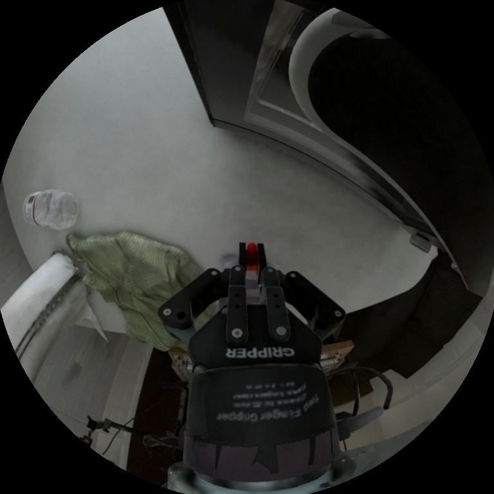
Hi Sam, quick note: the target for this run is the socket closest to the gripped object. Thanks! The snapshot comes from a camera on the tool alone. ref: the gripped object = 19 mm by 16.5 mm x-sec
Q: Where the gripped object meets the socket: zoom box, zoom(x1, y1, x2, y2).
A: zoom(200, 220, 300, 320)
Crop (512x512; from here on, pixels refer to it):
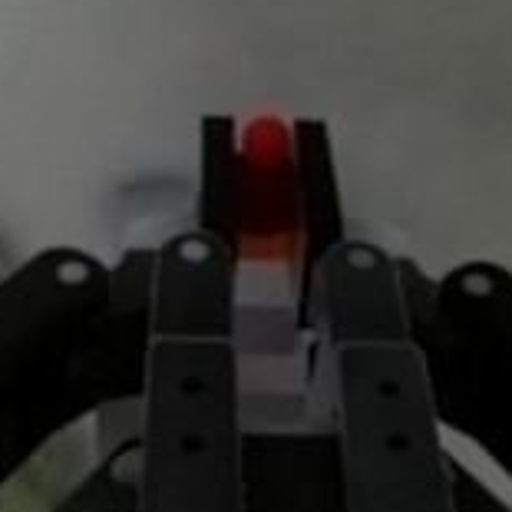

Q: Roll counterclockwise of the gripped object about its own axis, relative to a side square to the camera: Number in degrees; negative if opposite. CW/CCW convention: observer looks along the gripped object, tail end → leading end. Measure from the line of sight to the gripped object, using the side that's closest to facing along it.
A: 7

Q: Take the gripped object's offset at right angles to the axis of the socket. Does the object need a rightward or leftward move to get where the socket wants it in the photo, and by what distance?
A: Rightward, 3 mm

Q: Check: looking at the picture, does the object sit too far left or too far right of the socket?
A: Too far left

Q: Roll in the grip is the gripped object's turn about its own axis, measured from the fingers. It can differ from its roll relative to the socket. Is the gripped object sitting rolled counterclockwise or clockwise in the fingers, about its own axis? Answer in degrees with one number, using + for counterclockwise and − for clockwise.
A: 2

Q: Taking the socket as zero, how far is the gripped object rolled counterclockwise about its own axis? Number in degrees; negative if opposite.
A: 0

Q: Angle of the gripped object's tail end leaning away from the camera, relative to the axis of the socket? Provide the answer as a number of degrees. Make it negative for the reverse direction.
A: -7
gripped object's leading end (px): x=255, y=241
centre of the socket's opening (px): x=259, y=329
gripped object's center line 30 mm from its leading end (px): x=268, y=122
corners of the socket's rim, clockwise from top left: x=214, y=304, x=299, y=306, x=307, y=356, x=216, y=354
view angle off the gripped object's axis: 49°
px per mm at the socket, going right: 4.5
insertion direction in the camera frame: [-0.07, 0.88, 0.47]
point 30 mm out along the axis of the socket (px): x=271, y=218
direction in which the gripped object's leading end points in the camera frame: [-0.07, 0.82, 0.57]
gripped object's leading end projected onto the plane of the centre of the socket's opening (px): x=247, y=327
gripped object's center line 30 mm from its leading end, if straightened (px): x=268, y=112
